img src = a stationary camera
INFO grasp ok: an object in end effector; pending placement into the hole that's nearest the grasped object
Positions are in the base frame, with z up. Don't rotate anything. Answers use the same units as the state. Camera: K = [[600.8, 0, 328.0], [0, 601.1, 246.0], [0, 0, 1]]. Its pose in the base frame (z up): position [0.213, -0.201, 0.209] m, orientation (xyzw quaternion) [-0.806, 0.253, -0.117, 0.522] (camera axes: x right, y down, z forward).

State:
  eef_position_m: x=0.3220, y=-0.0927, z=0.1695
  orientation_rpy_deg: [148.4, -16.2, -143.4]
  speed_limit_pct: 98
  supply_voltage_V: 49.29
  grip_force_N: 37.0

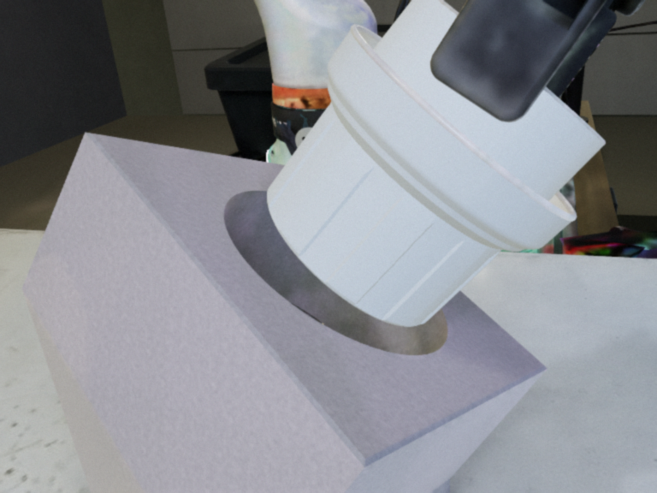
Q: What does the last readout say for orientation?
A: [148.4, -16.2, -143.4]
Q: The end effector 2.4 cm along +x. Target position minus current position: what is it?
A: x=0.0240, y=0.0000, z=0.0000
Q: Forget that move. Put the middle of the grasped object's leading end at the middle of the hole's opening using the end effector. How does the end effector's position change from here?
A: x=-0.0025, y=0.0012, z=-0.0038
